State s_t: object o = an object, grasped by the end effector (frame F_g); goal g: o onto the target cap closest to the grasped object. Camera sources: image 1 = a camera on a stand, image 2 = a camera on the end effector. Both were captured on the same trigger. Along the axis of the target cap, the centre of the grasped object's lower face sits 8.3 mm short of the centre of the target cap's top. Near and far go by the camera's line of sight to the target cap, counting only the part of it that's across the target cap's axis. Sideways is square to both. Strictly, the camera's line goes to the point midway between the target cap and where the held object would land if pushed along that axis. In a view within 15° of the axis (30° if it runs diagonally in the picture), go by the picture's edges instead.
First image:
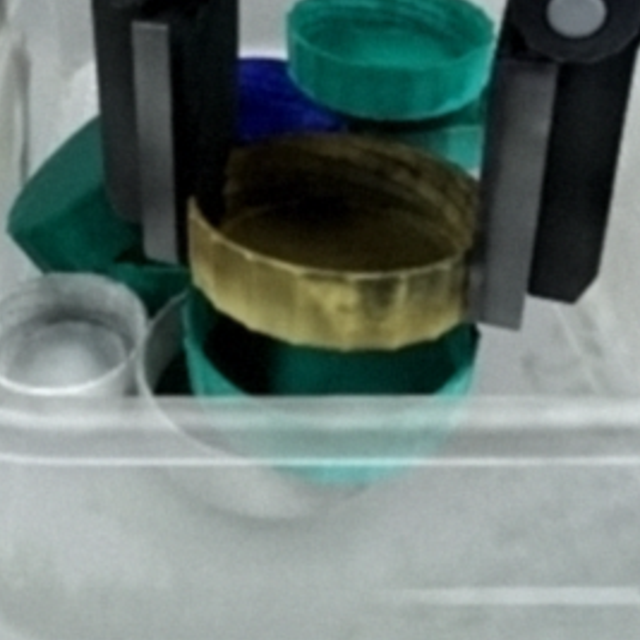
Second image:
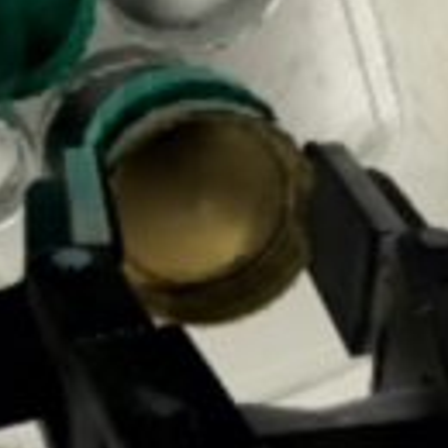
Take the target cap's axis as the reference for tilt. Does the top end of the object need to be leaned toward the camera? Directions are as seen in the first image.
Yes
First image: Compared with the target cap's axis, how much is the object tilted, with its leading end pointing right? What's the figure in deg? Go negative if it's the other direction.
-1
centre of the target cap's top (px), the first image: (330, 312)
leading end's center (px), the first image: (332, 265)
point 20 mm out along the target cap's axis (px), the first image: (335, 194)
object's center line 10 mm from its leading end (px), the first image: (336, 201)
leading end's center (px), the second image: (197, 202)
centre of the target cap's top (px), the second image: (190, 181)
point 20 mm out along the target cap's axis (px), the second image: (209, 232)
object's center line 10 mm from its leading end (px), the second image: (207, 222)
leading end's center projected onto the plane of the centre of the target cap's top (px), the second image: (190, 182)
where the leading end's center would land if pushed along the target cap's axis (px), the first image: (330, 312)
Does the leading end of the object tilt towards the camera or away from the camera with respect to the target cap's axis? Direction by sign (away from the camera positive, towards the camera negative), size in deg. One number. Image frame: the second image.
7
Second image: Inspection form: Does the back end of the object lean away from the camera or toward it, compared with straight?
The back end leans 7° toward the camera.
